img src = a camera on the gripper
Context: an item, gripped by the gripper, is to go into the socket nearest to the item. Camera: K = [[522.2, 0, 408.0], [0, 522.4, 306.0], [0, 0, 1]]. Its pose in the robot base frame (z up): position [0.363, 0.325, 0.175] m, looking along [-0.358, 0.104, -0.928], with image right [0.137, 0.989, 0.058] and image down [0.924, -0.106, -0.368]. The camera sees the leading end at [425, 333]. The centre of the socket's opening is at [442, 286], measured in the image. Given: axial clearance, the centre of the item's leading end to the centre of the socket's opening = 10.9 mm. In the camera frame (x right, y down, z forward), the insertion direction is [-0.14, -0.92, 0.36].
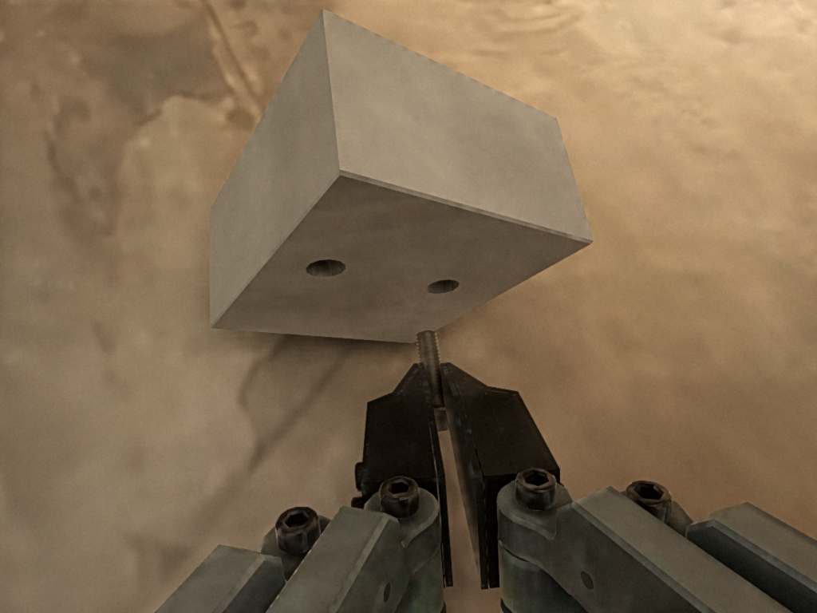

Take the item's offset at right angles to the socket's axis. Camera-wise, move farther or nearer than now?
Nearer

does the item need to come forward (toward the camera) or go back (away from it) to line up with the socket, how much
forward, 3.7 mm

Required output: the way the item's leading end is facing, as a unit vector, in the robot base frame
[-1.00, 0.01, 0.01]

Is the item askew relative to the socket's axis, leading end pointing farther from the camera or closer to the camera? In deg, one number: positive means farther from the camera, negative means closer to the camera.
0

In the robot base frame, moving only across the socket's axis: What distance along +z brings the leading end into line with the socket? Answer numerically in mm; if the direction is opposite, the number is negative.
4.7

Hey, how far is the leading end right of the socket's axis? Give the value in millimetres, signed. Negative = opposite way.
-6.4

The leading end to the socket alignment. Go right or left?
right

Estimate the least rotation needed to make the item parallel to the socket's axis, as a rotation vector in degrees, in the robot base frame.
[0, -1, 1]

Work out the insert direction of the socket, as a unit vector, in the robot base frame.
[-1.00, 0.00, 0.00]

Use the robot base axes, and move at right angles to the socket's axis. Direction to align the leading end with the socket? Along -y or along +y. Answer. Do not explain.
+y

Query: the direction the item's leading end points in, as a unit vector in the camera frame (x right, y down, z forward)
[-0.13, -0.93, 0.35]

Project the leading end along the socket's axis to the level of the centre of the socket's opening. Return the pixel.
[419, 295]

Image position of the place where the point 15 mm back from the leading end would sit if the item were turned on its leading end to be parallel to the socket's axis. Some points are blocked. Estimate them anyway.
[434, 387]
